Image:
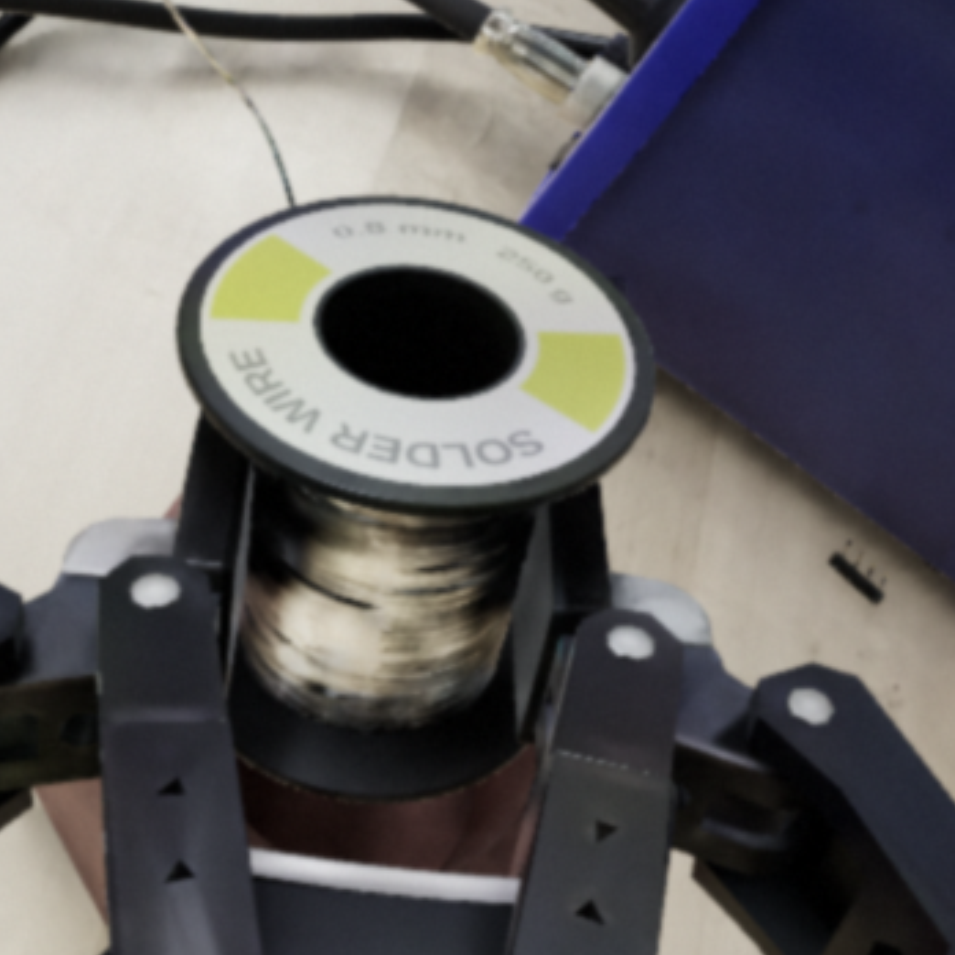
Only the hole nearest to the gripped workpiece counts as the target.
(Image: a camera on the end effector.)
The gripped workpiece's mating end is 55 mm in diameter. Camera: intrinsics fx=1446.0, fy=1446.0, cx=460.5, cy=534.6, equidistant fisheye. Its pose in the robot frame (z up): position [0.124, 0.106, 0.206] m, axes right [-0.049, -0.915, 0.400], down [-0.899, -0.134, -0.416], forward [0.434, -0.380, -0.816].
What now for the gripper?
Swing the gripped workpiece's rear end 13.7° right and 16.5° down in the image, pivoting on its leading end. Move the gripped workpiece 4.9 mm right and 3.6 mm down in the image. Then guide it straight in.
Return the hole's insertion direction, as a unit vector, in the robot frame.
[0.00, 0.00, -1.00]
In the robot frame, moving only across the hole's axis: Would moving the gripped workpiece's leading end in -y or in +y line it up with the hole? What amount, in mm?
-y, 4.7 mm
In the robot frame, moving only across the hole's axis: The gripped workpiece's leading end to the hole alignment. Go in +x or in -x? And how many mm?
-x, 3.9 mm
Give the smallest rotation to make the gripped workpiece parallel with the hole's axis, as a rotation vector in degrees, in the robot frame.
[13, -17, 0]
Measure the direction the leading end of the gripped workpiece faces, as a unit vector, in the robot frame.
[-0.30, -0.22, -0.93]
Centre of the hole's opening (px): (372, 693)
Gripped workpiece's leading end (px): (368, 637)
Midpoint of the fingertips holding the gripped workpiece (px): (393, 462)
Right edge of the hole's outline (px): (547, 719)
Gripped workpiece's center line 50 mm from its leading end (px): (415, 359)
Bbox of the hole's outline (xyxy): [185, 517, 545, 883]
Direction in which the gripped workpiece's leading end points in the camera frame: [-0.15, 0.68, 0.71]
